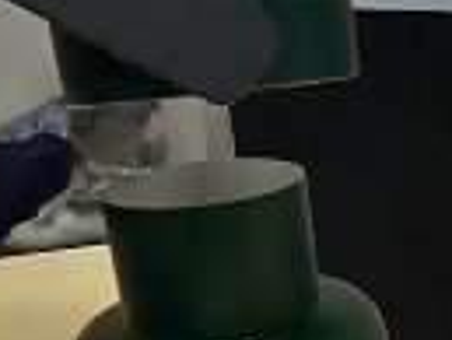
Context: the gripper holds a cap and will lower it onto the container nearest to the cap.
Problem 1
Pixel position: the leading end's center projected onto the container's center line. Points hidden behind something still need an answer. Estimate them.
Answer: [186, 79]
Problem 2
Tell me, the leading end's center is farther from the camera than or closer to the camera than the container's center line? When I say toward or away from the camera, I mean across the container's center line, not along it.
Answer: Closer
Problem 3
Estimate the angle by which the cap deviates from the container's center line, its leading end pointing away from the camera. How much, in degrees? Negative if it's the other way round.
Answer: -8
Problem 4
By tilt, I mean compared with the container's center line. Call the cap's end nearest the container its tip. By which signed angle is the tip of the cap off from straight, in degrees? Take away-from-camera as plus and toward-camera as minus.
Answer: -8°
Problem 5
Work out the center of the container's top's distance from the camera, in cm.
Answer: 19.6 cm
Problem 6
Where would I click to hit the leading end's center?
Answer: [215, 92]
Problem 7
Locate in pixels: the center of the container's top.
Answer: [203, 181]
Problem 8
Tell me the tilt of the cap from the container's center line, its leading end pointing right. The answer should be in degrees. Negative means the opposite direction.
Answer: 0
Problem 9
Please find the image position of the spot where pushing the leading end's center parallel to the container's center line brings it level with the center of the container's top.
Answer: [232, 201]
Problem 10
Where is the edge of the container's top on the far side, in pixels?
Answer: [201, 161]
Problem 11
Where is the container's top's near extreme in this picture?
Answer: [206, 205]
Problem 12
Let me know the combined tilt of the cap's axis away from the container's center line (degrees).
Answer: 8
